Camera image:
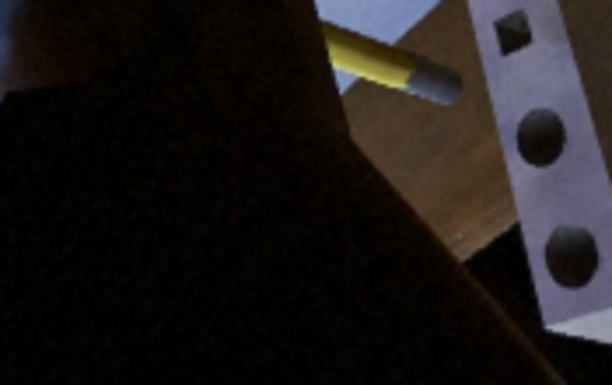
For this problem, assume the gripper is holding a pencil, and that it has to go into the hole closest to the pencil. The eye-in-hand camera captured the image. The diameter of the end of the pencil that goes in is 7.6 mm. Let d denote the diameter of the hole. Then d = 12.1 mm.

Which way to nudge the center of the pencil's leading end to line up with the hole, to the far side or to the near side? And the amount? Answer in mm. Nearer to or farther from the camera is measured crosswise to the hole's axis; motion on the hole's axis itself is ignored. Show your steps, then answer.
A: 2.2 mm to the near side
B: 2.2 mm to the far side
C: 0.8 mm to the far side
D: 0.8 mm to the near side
Leading end at [449, 87], hole at [540, 137]
Gap along the axis ≈ 26.8 mm
Pushed straight in, it lands at [536, 117]
Its miss has a component of 8.9 px to the far side
Scale that way ≈ 4.11 px/mm
Offset = 8.9 / 4.11 = 2.2 mm
Answer: A
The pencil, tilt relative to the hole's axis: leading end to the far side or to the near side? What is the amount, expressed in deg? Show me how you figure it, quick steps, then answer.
If it were straight, the pencil would be seen about 42° from end-on
It's seen about 41° from end-on
Its back end leans 42 - 41 = 1° to the near side, so its leading end points to the far side
Answer: 1° to the far side
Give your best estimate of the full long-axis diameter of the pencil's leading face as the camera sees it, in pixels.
37
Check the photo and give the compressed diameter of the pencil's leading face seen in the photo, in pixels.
29
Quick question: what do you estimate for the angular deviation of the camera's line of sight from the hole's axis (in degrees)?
38
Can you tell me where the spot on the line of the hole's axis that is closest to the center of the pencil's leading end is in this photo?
[453, 107]
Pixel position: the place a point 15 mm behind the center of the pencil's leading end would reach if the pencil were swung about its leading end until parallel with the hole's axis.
[397, 68]
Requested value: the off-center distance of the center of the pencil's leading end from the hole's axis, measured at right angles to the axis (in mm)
4.1
